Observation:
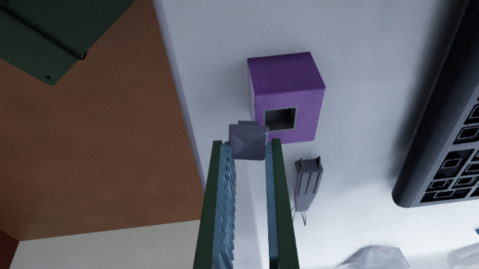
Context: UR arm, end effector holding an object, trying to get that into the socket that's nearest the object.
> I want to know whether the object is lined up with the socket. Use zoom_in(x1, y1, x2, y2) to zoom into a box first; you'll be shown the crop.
zoom_in(160, 30, 350, 220)
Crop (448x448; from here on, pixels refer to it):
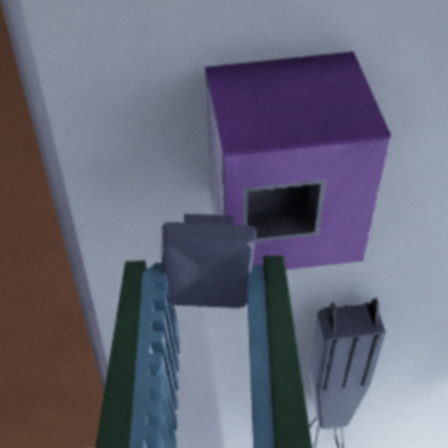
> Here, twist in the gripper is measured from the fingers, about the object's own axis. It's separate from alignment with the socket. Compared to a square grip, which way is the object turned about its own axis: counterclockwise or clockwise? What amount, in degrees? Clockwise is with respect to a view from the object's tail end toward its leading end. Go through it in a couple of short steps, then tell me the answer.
Across its leading end, its midline runs from (183, 232) to (231, 234)
Square in the fingers, that would run from (183, 234) to (231, 232)
So it's rolled about 7° clockwise
Answer: clockwise, 7°
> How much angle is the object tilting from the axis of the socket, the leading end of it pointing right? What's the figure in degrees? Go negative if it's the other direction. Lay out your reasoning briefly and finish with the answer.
Leading end at (207, 233)
10 mm back along its center line: (206, 270)
If it were straight, that would be at (214, 275)
The difference has a component of 6.2 px left
At about 5.77 px/mm, that's 6.2 / 5.77 = 1.1 mm
Its tail end leans asin(1.1 / 10) = 6° that way, so its leading end points right
Answer: 6
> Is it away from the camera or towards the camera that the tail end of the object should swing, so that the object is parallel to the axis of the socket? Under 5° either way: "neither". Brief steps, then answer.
If it were straight, the object would be seen about 49° from end-on
It's seen about 40° from end-on
Its tail end leans 49 - 40 = 9° towards the camera, so its leading end points away from the camera
Answer: away
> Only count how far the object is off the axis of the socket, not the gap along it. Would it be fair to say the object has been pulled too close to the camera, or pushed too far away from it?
pulled
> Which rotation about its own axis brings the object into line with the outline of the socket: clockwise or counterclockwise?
counterclockwise
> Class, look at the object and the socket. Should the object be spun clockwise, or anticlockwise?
anticlockwise
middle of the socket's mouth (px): (282, 212)
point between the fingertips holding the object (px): (208, 301)
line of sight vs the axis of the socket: 48°
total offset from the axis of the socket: 15.3 mm
